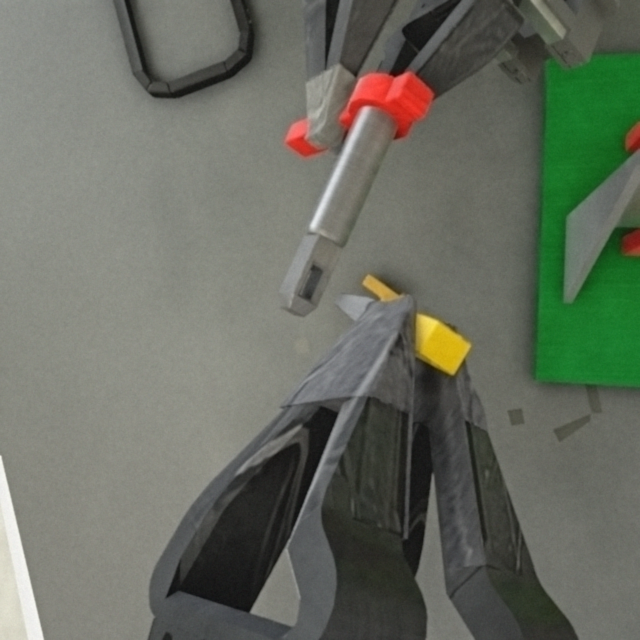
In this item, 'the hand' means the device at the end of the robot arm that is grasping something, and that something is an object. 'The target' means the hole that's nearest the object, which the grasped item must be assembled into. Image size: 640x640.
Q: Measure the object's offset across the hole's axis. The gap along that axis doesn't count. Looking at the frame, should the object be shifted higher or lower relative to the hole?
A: Higher
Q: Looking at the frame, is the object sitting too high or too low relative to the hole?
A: Too low
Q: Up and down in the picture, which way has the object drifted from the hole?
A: Down
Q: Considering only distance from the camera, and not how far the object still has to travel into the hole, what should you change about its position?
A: Move it closer to the camera
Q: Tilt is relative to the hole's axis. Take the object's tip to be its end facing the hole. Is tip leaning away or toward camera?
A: away
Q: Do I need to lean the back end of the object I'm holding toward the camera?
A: No.
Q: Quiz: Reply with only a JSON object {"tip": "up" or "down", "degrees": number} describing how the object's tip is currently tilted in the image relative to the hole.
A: {"tip": "up", "degrees": 10}
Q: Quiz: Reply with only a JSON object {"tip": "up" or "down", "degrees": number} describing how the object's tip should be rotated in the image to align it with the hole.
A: {"tip": "down", "degrees": 10}
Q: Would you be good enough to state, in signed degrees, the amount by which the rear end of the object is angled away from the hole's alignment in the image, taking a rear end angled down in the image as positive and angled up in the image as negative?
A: +10°
